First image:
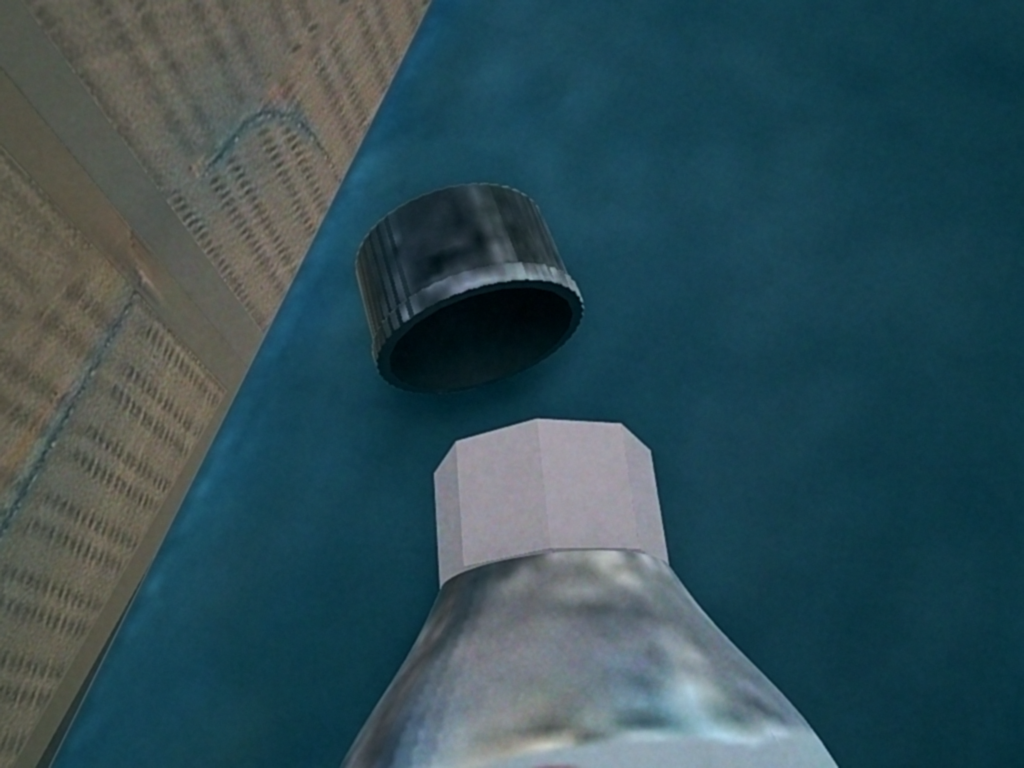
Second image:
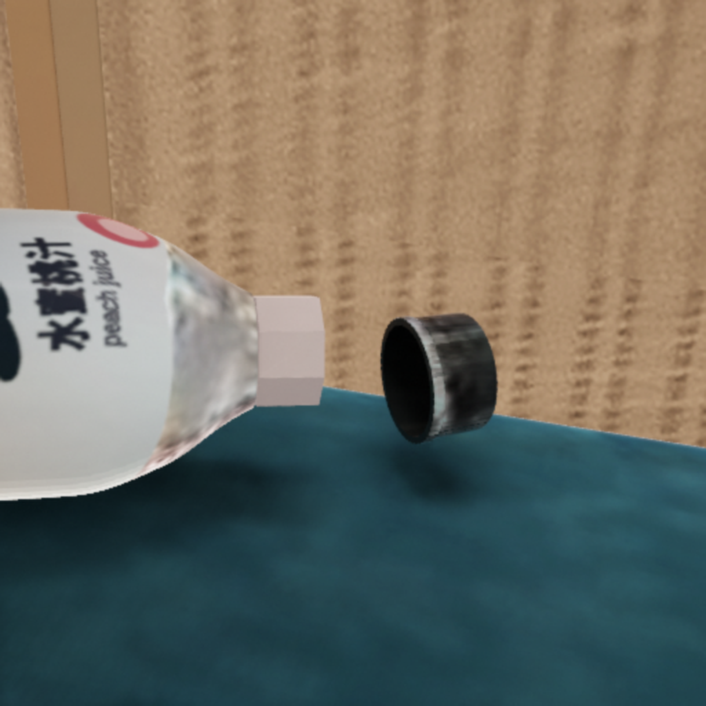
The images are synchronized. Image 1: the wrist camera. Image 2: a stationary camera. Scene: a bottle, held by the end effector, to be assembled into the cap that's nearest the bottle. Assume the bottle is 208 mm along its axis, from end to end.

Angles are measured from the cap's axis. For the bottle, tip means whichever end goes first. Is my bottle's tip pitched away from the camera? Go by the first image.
Yes.
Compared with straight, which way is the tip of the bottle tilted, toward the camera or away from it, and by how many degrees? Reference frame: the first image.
Away from the camera, 2°
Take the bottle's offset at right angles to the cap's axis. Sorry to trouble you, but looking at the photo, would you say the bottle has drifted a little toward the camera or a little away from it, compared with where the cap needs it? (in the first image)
toward
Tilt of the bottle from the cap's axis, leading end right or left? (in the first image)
Right
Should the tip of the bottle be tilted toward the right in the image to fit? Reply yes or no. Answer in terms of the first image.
no
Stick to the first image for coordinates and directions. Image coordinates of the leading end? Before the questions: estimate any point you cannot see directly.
(541, 461)
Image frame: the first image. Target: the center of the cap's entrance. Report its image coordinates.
(482, 341)
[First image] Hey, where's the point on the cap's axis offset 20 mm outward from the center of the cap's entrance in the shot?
(521, 457)
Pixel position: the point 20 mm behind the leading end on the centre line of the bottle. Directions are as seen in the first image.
(558, 616)
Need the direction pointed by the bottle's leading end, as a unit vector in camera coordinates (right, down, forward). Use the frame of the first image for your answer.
[-0.09, -0.90, 0.43]
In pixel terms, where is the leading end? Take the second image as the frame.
(316, 349)
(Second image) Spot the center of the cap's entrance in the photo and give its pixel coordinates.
(406, 381)
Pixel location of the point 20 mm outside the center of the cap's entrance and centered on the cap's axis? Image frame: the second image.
(334, 392)
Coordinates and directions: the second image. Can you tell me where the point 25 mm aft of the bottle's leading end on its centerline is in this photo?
(213, 351)
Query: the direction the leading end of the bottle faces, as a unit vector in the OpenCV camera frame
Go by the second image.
[0.98, -0.02, 0.19]
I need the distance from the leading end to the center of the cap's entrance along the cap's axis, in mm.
26.2
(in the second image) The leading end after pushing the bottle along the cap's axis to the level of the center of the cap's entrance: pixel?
(412, 335)
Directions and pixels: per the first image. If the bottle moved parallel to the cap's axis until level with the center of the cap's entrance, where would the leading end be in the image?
(483, 294)
